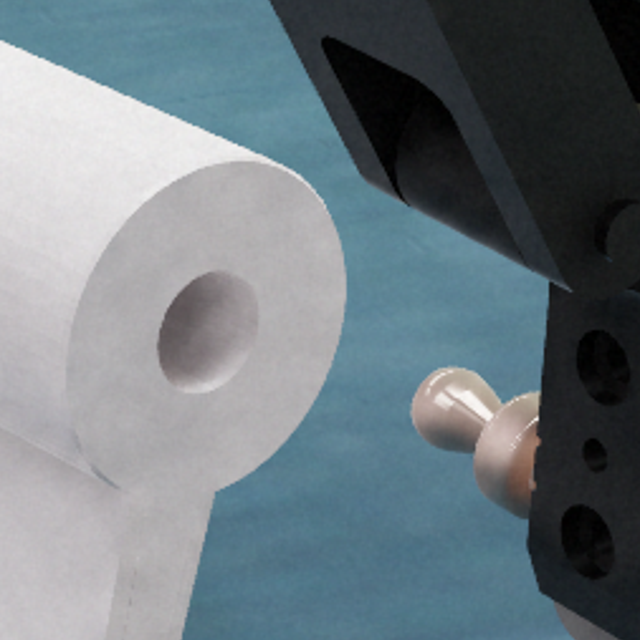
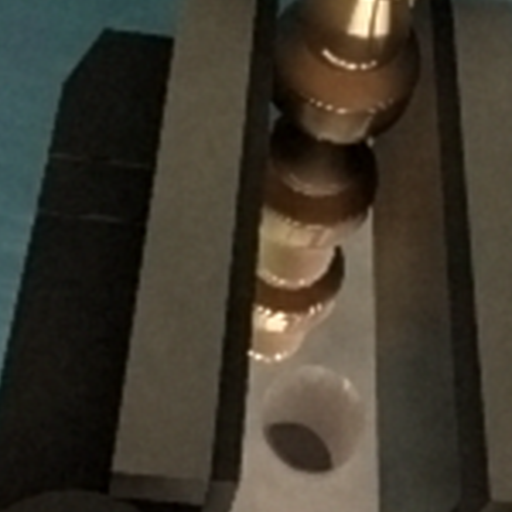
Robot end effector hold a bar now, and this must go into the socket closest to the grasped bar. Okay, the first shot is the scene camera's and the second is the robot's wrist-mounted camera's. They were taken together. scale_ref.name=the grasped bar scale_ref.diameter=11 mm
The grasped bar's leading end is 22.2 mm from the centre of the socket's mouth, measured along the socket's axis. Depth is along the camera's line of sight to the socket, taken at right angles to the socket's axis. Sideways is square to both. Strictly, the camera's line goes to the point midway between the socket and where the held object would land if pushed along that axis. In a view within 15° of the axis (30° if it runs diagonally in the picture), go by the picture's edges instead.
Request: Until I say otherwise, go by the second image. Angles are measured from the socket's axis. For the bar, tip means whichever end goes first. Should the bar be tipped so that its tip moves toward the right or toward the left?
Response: Its tip should move toward the left.
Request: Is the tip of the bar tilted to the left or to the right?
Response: The tip is tilted to the right.
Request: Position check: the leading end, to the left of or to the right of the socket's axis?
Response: left
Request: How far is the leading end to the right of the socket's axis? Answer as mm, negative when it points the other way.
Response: -8.3
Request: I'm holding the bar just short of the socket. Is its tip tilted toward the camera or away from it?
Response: Toward the camera.
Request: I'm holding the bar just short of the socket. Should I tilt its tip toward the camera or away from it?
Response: Away from the camera.
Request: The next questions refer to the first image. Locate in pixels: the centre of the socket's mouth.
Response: (208, 332)
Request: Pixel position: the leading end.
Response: (433, 397)
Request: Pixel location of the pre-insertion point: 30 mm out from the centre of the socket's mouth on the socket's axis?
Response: (420, 435)
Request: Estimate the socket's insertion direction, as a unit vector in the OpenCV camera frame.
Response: [-0.61, -0.29, 0.74]
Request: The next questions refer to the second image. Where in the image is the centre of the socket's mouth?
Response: (313, 418)
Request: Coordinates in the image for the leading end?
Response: (264, 333)
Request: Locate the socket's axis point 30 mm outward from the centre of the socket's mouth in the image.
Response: (362, 323)
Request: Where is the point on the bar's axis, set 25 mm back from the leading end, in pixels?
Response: (300, 208)
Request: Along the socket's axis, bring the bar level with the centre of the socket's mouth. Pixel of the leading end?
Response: (240, 402)
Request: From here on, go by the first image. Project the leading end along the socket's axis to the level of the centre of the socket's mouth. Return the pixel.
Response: (278, 323)
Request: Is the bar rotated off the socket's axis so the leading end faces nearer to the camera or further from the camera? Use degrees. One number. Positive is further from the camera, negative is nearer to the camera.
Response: -2
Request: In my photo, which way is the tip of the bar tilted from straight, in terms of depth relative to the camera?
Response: Toward the camera
